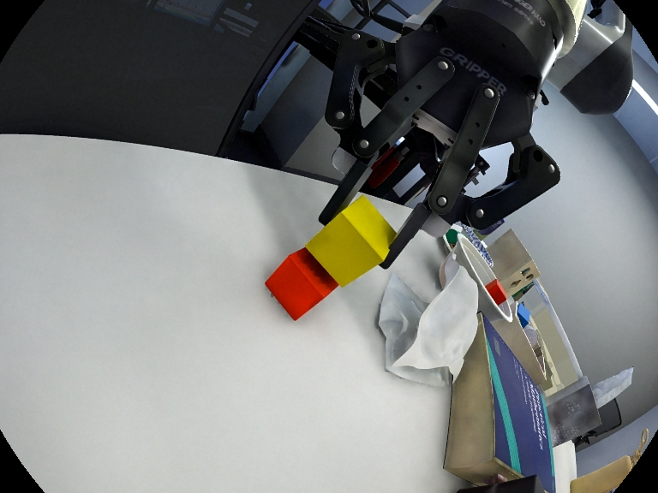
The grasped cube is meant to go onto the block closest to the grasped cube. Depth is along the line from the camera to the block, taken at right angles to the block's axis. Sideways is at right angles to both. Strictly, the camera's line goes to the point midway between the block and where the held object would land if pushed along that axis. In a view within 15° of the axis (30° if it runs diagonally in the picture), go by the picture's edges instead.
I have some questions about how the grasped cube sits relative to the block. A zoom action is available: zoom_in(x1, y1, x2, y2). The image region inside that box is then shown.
zoom_in(260, 180, 410, 330)
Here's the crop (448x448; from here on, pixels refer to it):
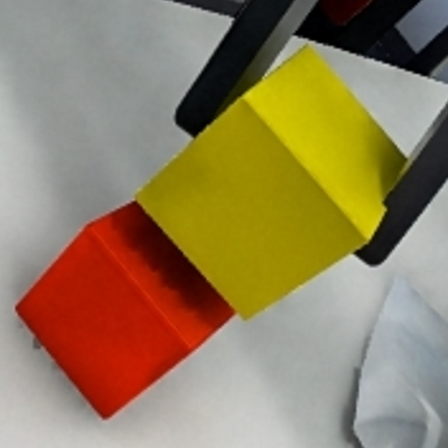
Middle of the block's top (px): [181, 259]
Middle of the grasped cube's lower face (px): [224, 221]
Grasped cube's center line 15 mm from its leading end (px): [278, 179]
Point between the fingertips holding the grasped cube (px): [280, 186]
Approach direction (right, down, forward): [-0.61, 0.58, 0.53]
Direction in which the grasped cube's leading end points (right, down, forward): [-0.61, 0.51, 0.61]
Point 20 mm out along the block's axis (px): [248, 197]
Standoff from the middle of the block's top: 10.6 mm
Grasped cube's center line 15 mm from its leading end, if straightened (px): [277, 173]
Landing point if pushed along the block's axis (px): [190, 252]
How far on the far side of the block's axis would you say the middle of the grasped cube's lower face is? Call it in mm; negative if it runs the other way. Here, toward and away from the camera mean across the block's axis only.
+3.8
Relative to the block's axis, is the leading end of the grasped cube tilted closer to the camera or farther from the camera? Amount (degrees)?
5° farther
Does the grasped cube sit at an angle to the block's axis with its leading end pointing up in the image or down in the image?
Up
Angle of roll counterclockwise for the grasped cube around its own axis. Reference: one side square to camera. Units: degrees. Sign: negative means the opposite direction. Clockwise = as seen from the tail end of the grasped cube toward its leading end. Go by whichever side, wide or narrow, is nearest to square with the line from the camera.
+6
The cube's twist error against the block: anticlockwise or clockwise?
The twist error is anticlockwise.
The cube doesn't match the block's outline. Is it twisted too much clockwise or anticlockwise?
anticlockwise
